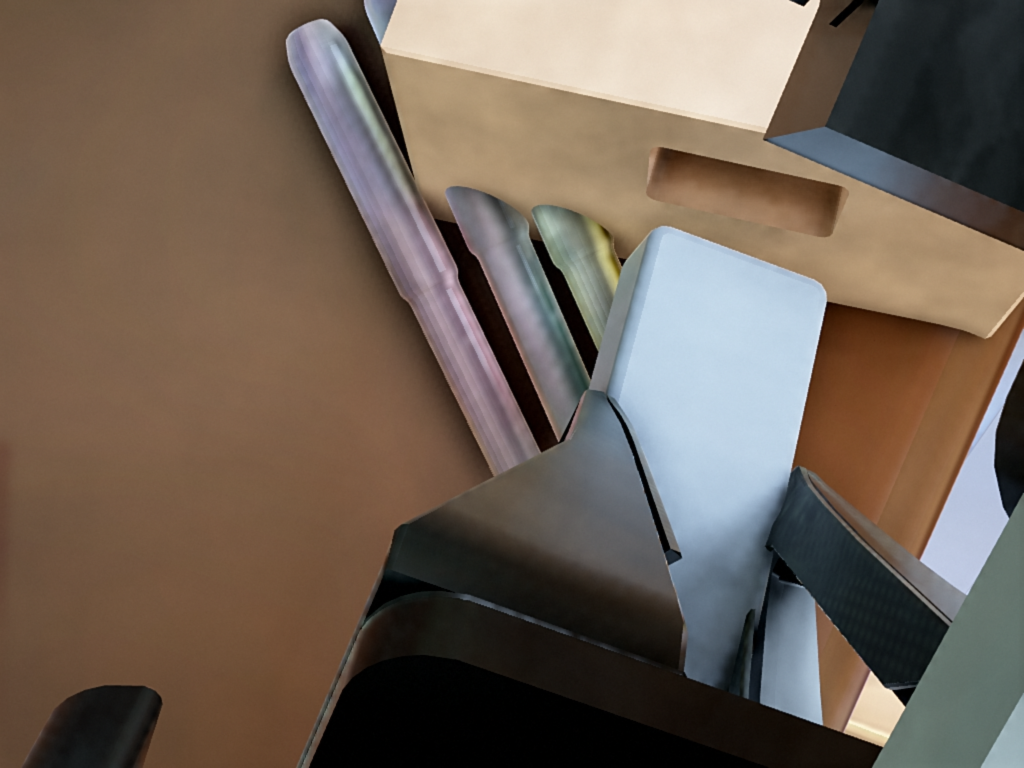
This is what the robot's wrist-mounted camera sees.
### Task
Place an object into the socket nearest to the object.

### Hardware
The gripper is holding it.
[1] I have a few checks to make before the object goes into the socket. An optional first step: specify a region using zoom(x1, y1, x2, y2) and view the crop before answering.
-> zoom(484, 80, 1024, 620)
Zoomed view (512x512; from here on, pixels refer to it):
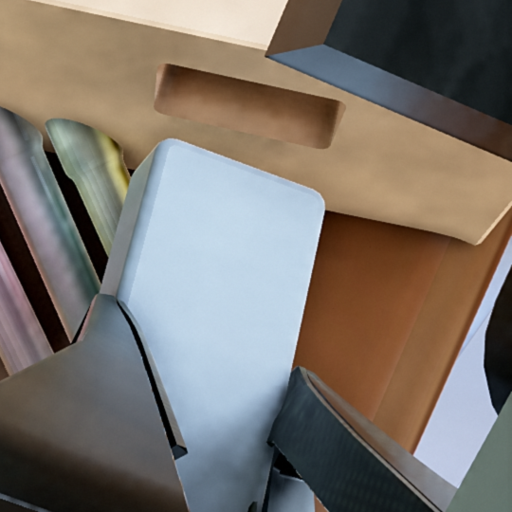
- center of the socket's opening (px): (245, 107)
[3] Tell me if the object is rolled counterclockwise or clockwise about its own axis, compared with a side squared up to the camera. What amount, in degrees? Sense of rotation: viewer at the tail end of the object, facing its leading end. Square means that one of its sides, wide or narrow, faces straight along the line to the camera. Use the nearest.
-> clockwise, 17 deg
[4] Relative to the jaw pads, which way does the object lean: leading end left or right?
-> left
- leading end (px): (229, 178)
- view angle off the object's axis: 64 deg
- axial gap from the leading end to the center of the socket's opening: 9.4 mm
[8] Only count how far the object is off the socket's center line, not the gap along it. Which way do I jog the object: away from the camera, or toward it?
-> toward
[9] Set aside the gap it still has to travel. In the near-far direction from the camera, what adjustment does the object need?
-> Move it nearer the camera.
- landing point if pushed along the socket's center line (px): (242, 122)
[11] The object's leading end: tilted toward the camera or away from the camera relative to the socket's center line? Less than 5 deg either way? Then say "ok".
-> ok
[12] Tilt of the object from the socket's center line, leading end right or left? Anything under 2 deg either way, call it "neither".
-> neither
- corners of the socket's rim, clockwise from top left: (158, 61), (348, 102), (328, 151), (153, 112)
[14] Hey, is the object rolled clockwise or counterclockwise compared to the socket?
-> clockwise
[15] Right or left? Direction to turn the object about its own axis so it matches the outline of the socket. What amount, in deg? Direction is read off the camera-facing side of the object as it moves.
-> left, 16 deg
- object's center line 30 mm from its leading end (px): (182, 370)
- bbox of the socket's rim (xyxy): [153, 61, 348, 151]
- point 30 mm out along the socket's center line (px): (198, 296)
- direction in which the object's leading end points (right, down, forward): [0.27, -0.91, 0.32]
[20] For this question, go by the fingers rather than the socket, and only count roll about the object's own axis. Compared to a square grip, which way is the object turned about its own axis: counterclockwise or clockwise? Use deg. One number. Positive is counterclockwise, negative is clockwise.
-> 0
